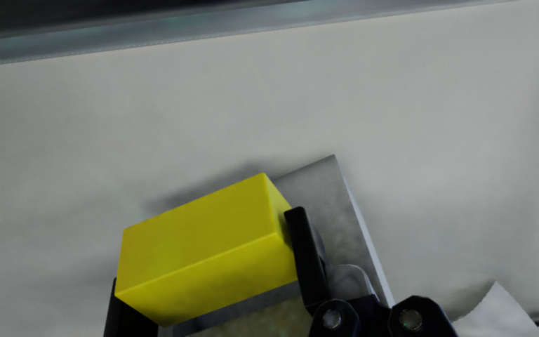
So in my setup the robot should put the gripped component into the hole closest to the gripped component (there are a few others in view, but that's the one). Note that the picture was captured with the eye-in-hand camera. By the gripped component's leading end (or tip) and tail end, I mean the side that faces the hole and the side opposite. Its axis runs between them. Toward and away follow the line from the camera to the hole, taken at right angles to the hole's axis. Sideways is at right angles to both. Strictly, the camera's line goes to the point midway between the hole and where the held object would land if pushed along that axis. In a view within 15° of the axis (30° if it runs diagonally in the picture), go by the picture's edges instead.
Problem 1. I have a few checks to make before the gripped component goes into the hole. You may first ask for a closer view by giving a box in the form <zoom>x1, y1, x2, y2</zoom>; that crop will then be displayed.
<zoom>90, 37, 390, 337</zoom>
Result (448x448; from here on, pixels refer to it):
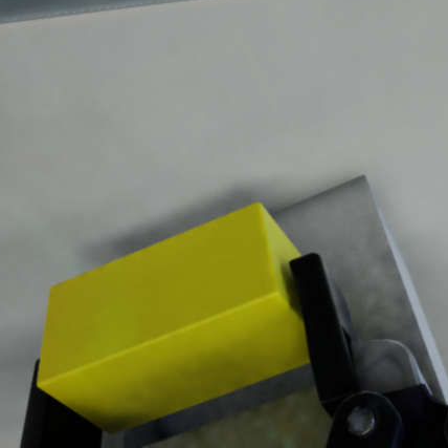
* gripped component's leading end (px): x=213, y=348
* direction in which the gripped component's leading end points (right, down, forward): [0.39, 0.65, 0.65]
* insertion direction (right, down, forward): [0.42, 0.69, 0.59]
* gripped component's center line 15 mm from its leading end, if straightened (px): x=184, y=315
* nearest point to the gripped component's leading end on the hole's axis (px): x=212, y=349
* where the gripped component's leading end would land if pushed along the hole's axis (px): x=227, y=365
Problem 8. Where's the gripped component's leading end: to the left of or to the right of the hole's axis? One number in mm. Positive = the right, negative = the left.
0
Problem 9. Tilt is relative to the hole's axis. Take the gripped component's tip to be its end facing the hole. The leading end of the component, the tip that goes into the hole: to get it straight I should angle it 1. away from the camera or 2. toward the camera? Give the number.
2
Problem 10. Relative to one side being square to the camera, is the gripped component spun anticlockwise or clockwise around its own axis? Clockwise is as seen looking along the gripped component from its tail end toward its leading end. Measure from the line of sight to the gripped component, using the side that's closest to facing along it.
clockwise
